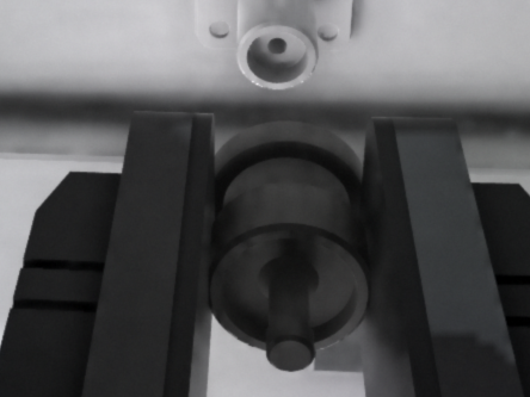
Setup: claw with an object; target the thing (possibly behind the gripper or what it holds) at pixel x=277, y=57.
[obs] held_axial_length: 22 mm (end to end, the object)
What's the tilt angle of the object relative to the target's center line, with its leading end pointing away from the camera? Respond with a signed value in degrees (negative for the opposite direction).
3.7

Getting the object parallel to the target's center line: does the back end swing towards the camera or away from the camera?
away

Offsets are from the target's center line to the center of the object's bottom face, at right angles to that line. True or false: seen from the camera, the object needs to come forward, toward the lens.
True

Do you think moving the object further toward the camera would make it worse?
No
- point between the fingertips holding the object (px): (289, 253)
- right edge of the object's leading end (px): (366, 184)
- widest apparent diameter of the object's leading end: 161 px
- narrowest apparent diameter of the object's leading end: 131 px
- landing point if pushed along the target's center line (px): (282, 92)
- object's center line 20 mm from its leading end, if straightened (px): (290, 348)
